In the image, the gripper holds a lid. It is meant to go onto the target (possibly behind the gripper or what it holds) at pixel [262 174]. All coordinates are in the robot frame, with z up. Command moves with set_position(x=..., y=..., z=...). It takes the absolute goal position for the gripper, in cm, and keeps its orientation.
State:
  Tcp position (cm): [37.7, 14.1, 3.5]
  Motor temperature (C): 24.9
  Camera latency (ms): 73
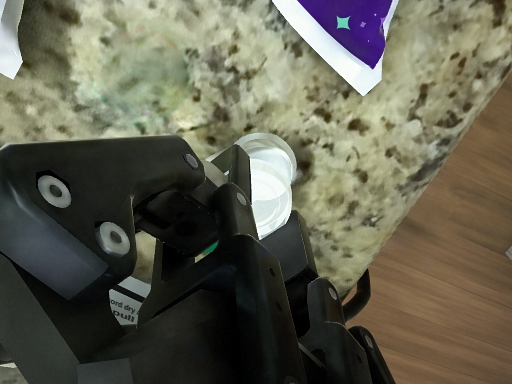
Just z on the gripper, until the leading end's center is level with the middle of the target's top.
set_position(x=37.7, y=14.1, z=1.3)
